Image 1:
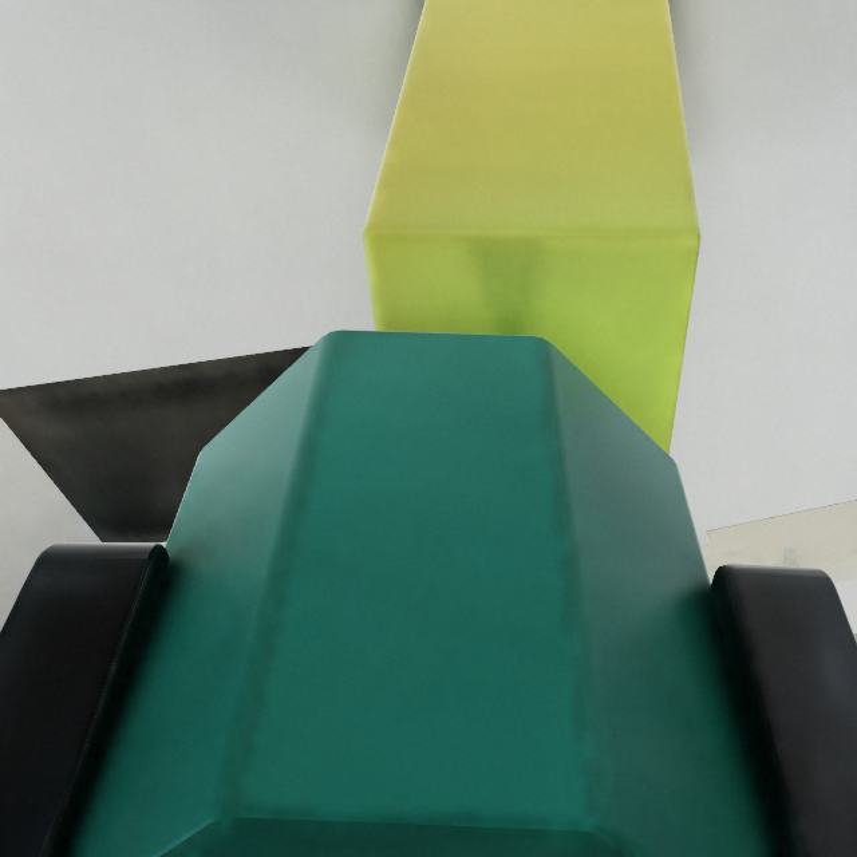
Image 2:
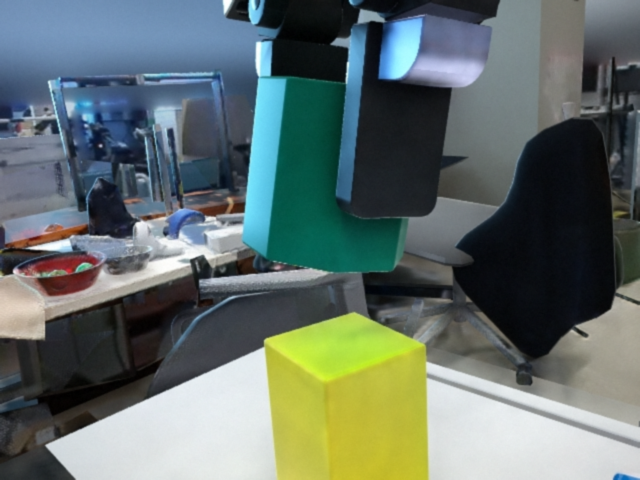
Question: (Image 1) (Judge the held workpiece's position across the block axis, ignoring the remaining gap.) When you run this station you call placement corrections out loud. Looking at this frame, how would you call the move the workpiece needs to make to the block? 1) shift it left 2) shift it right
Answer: 2

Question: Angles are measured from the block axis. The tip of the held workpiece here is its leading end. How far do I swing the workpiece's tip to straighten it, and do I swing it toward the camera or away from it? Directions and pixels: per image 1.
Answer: 10°, toward the camera

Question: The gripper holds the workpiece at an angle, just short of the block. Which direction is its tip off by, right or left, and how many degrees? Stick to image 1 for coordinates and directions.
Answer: Left, 4 degrees
